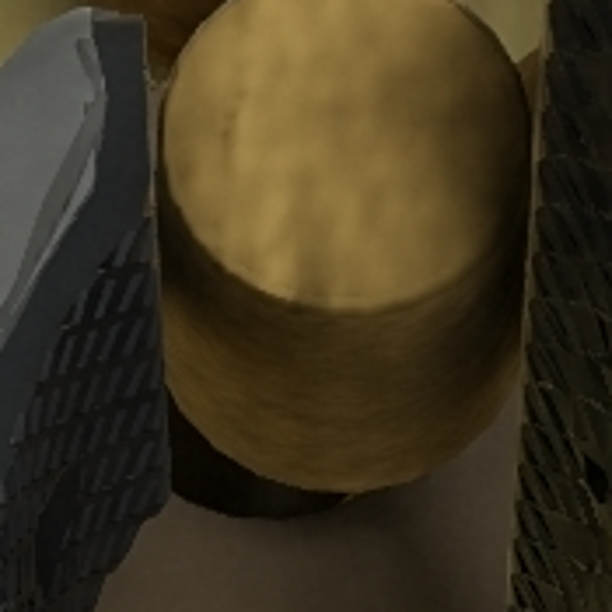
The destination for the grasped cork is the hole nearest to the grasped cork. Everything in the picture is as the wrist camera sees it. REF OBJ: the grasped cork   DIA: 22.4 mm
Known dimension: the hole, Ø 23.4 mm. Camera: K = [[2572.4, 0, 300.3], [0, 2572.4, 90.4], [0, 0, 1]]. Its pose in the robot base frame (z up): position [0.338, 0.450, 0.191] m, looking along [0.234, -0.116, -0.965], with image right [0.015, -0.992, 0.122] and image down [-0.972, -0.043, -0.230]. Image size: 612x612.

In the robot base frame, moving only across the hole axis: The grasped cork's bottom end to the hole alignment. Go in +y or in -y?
+y
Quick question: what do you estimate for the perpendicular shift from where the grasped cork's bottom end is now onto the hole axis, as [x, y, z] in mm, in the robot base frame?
[0.2, 2.7, 0.0]
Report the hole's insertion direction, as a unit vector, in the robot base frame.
[0.00, 0.00, -1.00]
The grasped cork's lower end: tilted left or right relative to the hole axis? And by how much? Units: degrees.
Right, 7°
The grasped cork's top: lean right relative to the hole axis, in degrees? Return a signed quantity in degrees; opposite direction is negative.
-7
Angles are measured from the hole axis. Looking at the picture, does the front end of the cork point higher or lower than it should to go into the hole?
lower
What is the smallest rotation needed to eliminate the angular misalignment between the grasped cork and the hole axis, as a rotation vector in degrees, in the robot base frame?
[8, -7, 0]
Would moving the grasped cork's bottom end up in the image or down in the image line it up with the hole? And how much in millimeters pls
Up, 0.3 mm
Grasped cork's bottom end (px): (340,304)
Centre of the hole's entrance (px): (266,334)
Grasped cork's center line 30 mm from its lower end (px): (344,133)
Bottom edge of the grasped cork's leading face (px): (341,495)
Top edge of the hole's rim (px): (267,153)
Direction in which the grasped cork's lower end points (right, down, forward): [0.01, 0.35, 0.94]
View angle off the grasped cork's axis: 16°
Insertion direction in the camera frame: [-0.12, 0.23, 0.97]
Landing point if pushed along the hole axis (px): (309,338)
